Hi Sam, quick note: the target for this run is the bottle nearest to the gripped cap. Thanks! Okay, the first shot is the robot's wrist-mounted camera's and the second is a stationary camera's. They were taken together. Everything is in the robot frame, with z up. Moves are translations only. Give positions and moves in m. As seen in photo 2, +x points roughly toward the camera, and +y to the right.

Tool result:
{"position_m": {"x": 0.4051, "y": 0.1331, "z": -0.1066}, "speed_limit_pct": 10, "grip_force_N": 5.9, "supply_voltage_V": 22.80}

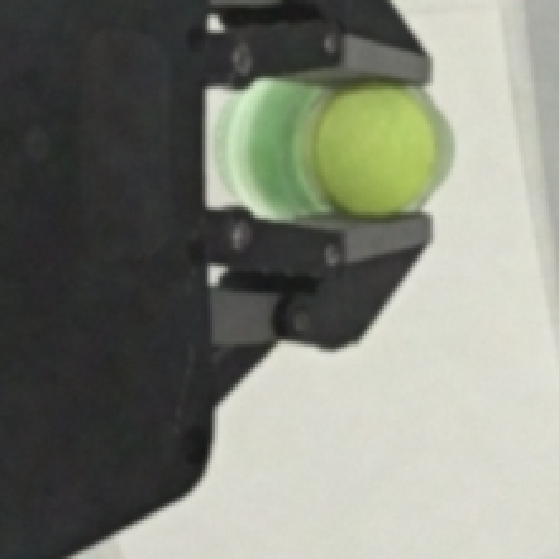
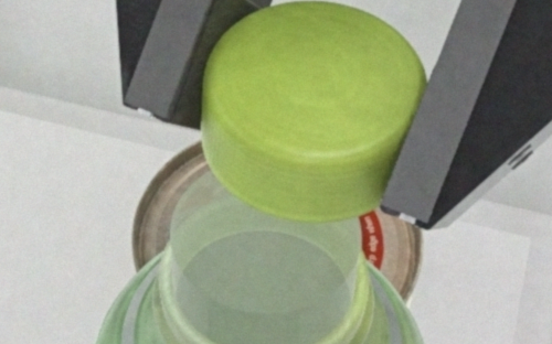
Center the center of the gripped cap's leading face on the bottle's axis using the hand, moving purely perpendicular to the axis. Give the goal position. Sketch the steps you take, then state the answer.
Now at {"x": 0.4051, "y": 0.1331, "z": -0.1066}
Move by {"x": 0.0128, "y": -0.0067, "z": 0.0000}
x: 0.4051 + 0.0128 = 0.4179
y: 0.1331 - 0.0067 = 0.1264
z: -0.1066 + 0.0000 = -0.1066
So: {"x": 0.4179, "y": 0.1264, "z": -0.1066}
